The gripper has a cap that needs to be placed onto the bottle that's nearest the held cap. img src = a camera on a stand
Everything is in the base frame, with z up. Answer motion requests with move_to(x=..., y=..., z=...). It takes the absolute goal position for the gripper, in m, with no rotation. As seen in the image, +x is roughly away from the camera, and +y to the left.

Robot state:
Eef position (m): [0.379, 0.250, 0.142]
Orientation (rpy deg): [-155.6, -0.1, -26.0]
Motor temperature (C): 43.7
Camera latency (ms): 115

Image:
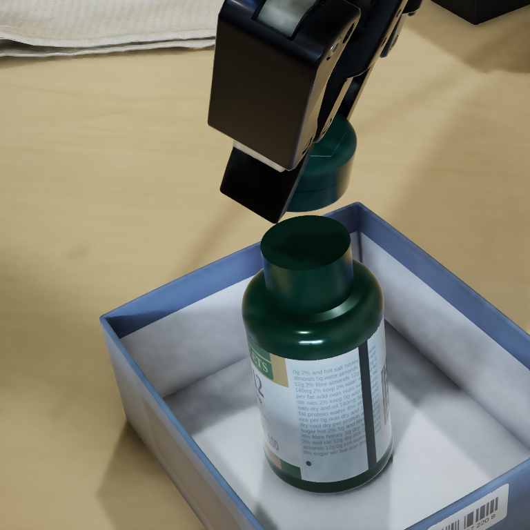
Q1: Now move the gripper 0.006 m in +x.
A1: move_to(x=0.385, y=0.250, z=0.142)
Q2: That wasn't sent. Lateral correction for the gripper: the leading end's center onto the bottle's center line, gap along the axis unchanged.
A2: move_to(x=0.376, y=0.248, z=0.142)
